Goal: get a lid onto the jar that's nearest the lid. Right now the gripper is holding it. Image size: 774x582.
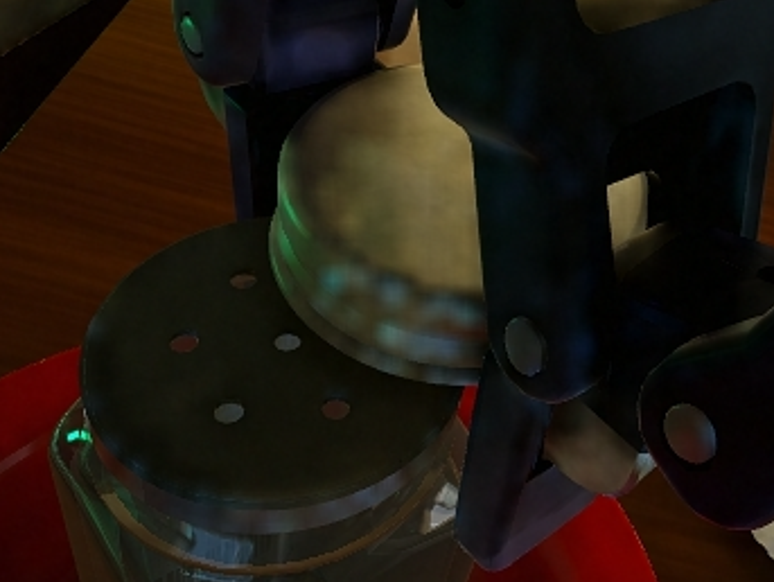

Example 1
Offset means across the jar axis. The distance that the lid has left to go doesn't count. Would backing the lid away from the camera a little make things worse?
Yes
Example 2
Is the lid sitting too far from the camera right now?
Yes
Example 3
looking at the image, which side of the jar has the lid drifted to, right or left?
right
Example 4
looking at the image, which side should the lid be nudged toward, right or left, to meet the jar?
left
